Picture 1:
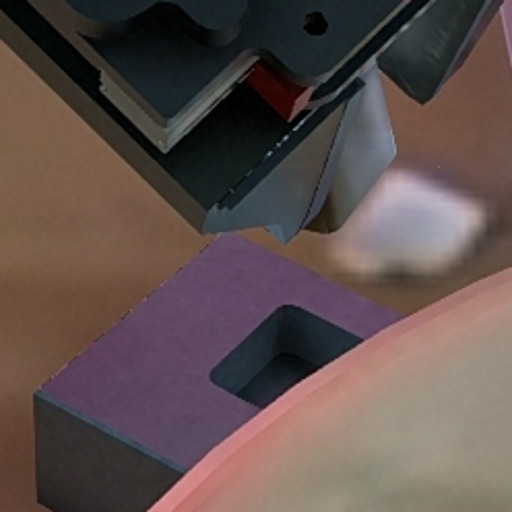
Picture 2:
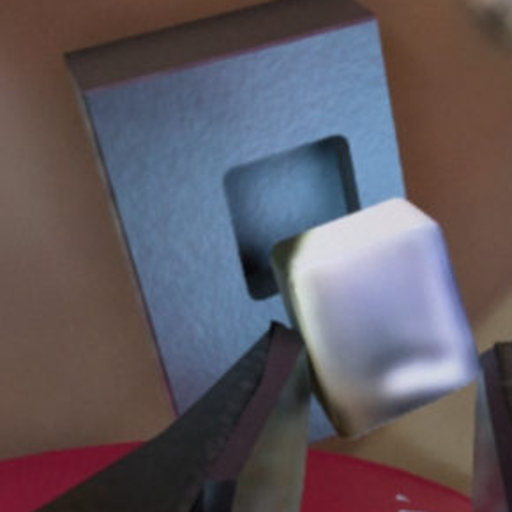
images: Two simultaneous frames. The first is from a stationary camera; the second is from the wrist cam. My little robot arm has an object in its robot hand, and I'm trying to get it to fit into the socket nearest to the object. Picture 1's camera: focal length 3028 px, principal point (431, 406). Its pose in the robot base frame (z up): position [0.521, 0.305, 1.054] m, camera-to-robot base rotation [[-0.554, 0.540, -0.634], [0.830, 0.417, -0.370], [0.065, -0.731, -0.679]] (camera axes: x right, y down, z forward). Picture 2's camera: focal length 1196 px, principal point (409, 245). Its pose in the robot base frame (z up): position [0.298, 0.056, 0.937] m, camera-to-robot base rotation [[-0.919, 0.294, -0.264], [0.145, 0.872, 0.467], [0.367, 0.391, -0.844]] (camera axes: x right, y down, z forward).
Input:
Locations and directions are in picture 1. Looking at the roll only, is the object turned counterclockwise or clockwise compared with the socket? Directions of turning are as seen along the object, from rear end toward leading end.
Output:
Counterclockwise
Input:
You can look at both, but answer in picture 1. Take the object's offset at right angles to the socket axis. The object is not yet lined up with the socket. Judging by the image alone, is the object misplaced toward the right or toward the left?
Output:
Toward the left
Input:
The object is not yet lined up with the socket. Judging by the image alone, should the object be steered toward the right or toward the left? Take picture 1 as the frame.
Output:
Toward the right
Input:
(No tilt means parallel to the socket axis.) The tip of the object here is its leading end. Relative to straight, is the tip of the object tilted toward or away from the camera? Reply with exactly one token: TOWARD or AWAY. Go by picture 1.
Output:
TOWARD
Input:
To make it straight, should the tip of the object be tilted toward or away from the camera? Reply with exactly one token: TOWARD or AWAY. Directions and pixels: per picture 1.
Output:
AWAY
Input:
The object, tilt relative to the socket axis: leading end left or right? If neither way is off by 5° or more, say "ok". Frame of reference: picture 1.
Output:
Right
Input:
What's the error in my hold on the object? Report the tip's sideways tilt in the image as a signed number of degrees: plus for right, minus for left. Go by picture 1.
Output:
13°
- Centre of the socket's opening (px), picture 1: (311, 373)
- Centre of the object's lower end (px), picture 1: (299, 177)
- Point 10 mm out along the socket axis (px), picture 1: (314, 318)
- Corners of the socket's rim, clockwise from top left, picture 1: (199, 377), (286, 300), (422, 368), (338, 449)
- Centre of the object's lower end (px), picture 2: (361, 299)
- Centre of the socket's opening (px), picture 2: (298, 219)
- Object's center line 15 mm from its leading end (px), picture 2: (390, 330)
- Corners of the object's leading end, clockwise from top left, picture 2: (262, 243), (407, 193), (453, 351), (316, 404)
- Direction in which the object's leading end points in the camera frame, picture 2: [-0.26, -0.20, 0.94]
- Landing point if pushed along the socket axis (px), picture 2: (288, 205)
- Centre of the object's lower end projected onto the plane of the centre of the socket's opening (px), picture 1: (291, 369)
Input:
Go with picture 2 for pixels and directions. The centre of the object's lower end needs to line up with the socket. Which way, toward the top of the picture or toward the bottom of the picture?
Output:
Down
